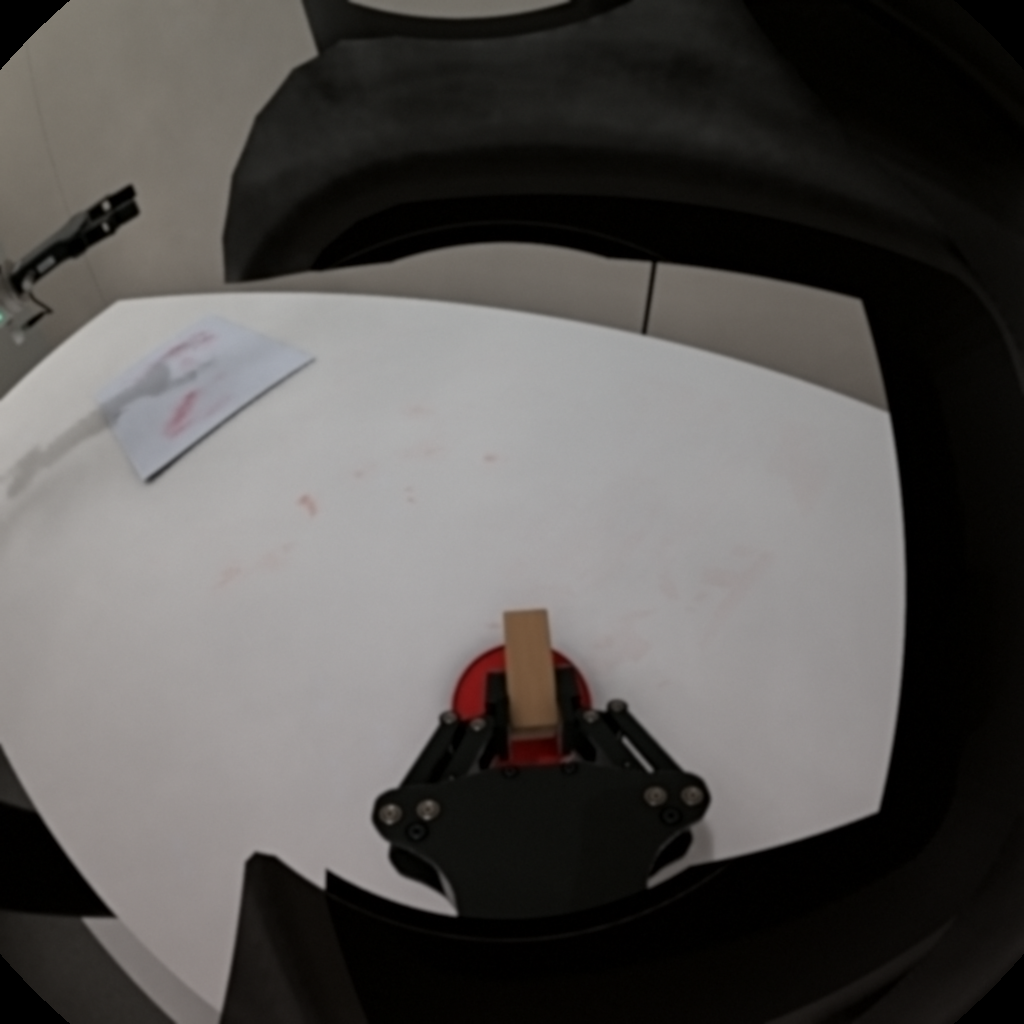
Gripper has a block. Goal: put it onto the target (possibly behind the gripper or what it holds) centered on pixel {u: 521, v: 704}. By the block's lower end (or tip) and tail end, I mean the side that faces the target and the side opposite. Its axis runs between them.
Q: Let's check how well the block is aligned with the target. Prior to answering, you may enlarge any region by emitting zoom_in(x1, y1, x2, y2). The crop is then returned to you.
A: zoom_in(410, 580, 650, 820)
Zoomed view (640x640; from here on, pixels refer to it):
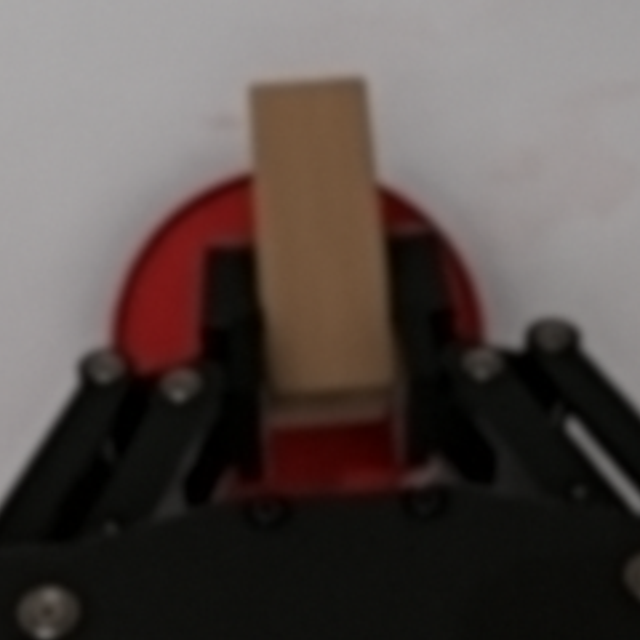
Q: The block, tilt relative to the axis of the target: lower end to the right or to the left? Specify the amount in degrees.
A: 0.1° left
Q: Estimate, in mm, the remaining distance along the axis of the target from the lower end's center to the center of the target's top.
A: 19.7 mm
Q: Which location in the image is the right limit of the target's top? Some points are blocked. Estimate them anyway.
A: x=485, y=329
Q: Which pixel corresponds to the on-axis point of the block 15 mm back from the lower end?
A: x=318, y=257
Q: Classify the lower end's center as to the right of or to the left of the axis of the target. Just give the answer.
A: right
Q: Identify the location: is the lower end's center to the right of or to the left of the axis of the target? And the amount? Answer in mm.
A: 3.1 mm right
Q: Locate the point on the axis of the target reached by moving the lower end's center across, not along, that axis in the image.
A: x=296, y=299
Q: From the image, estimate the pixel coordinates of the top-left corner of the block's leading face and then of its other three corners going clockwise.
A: x=254, y=155, x=358, y=148, x=384, y=418, x=271, y=427
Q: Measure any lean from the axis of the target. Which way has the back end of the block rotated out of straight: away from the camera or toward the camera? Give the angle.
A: Toward the camera, 2.8°
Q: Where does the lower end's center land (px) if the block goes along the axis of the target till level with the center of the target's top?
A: x=316, y=318
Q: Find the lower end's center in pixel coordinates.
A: x=317, y=284
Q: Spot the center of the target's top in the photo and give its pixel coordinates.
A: x=297, y=333
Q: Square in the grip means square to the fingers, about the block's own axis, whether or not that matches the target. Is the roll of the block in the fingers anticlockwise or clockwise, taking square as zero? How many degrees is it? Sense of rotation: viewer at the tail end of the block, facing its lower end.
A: 0.8° anticlockwise
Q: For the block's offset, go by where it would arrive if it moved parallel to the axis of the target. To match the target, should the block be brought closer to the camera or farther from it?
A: Closer
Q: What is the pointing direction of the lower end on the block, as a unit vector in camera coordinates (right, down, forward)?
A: [0.02, 0.59, 0.80]
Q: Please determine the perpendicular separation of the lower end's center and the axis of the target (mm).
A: 4.1
